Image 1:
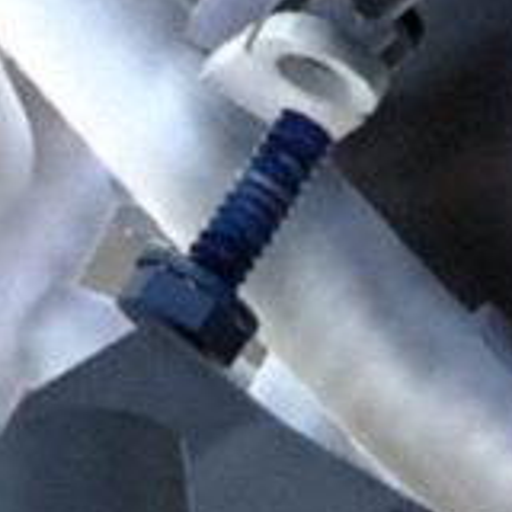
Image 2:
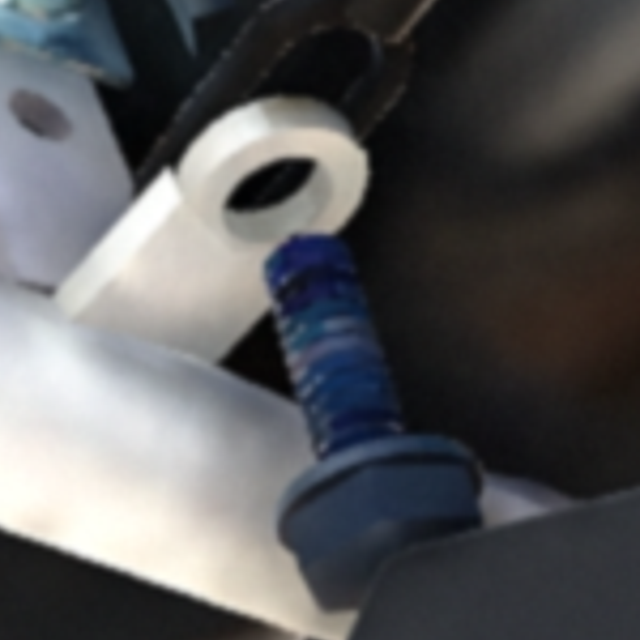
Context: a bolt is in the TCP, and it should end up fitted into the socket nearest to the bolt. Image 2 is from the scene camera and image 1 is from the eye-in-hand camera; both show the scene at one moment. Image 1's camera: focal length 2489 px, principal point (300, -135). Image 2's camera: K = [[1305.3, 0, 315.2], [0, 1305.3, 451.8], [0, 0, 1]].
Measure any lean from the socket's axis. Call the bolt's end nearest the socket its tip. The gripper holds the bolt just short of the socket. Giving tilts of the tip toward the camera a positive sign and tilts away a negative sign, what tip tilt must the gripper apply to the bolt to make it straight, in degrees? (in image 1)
-4.5°
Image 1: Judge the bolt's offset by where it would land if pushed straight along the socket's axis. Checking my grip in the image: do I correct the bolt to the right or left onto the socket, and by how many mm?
Left, 1.5 mm
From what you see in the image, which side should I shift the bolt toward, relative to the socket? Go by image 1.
The left
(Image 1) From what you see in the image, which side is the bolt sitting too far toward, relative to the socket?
The right
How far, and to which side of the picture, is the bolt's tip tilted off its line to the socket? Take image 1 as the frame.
6.6° to the right
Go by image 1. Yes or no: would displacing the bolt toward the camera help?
Yes
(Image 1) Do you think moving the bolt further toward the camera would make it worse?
No
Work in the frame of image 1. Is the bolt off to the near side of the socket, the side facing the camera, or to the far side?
far
